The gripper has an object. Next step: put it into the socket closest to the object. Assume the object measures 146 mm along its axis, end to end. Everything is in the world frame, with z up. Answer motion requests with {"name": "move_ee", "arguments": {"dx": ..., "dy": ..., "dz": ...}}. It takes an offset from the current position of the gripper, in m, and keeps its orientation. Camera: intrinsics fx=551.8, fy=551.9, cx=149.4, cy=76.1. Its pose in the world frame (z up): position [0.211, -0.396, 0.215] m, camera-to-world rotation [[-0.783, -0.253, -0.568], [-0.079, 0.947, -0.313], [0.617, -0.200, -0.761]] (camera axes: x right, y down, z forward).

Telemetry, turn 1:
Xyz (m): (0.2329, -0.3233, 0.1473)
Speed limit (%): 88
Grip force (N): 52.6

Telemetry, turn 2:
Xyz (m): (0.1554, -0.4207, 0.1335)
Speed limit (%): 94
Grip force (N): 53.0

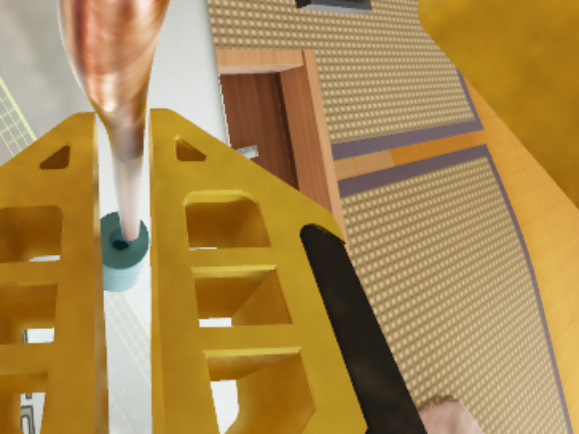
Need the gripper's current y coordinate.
-0.4207 m
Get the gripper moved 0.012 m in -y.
{"name": "move_ee", "arguments": {"dx": 0.0000, "dy": -0.0120, "dz": 0.0000}}
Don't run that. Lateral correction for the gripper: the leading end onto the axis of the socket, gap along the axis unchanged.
{"name": "move_ee", "arguments": {"dx": 0.0023, "dy": 0.0014, "dz": -0.0012}}
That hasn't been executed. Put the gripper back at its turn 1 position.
{"name": "move_ee", "arguments": {"dx": 0.0775, "dy": 0.0974, "dz": 0.0138}}
